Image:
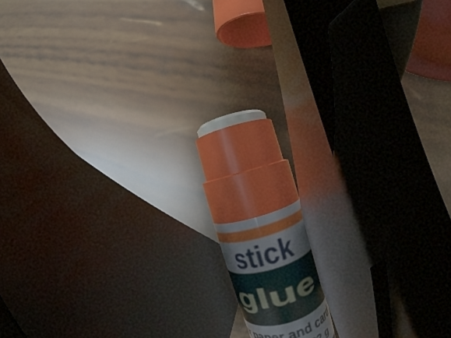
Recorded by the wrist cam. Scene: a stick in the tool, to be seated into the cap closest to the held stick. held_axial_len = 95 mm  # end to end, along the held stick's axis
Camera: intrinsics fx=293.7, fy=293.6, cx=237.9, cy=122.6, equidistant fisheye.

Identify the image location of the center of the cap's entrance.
[256, 32]
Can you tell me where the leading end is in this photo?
[230, 120]
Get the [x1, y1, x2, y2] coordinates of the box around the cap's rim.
[219, 14, 292, 47]
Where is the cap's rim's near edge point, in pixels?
[256, 14]
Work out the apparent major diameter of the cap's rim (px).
73
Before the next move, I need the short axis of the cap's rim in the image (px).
32
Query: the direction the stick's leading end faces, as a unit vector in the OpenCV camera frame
[-0.27, -0.95, 0.16]
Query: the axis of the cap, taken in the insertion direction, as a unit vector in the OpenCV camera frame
[-0.11, -0.98, 0.16]
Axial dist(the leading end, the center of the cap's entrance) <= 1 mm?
No
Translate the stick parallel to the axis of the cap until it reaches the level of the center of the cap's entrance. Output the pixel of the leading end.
[221, 36]
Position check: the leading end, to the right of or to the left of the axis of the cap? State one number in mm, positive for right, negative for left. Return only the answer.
-11.1
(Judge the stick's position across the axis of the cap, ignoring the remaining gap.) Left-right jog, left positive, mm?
-11.1 mm
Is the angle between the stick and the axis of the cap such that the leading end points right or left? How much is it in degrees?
10° left
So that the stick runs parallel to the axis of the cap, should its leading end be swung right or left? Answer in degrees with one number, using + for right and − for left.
10
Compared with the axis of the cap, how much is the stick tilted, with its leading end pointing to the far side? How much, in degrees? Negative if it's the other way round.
0
